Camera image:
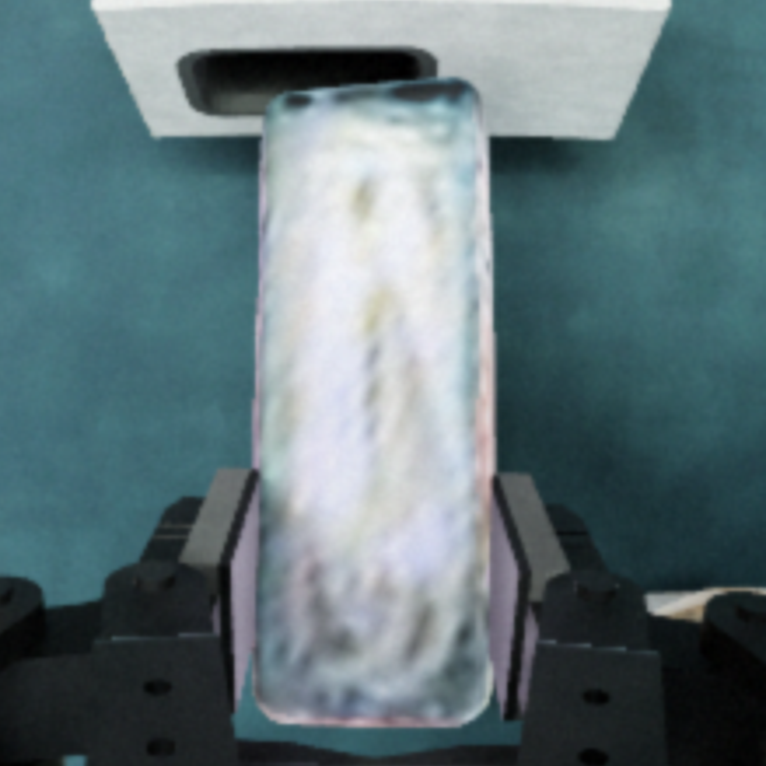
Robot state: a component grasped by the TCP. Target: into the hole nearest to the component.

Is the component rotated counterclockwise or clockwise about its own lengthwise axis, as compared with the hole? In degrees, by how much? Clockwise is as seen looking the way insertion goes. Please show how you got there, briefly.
Across its leading end, its midline runs from (280, 112) to (473, 92)
Matched to the hole, that would run from (276, 103) to (474, 102)
So it's rolled about 11° counterclockwise
Answer: 11 degrees counterclockwise
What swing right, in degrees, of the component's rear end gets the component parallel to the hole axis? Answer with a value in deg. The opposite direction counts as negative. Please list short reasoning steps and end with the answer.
Leading end at (375, 102)
50 mm back along its center line: (376, 376)
If it were straight, that would be at (373, 378)
The difference has a component of 2.8 px right
At about 6.26 px/mm, that's 2.8 / 6.26 = 0.4 mm
Its rear end leans asin(0.4 / 50) = 0° that way
Answer: 0
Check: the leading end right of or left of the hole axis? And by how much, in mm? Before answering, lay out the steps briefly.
Leading end at (375, 102), hole at (308, 83)
Gap along the axis ≈ 1.3 mm
Pushed straight in, it lands at (375, 95)
Its miss has a component of 67.4 px right
Scale that way ≈ 5.74 px/mm
Offset = 67.4 / 5.74 = 11.7 mm
Answer: 11.7 mm right
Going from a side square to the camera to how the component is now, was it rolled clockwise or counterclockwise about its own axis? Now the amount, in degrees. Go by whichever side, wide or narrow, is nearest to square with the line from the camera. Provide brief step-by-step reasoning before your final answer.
Across its leading end, its midline runs from (280, 112) to (473, 92)
Square to the camera, that would run from (276, 103) to (474, 102)
So it's rolled about 11° counterclockwise
Answer: 11 degrees counterclockwise
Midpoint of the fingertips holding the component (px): (372, 544)
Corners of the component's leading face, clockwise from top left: (266, 89), (468, 67), (479, 115), (293, 133)
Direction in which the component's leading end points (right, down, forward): [0.02, -0.98, 0.22]
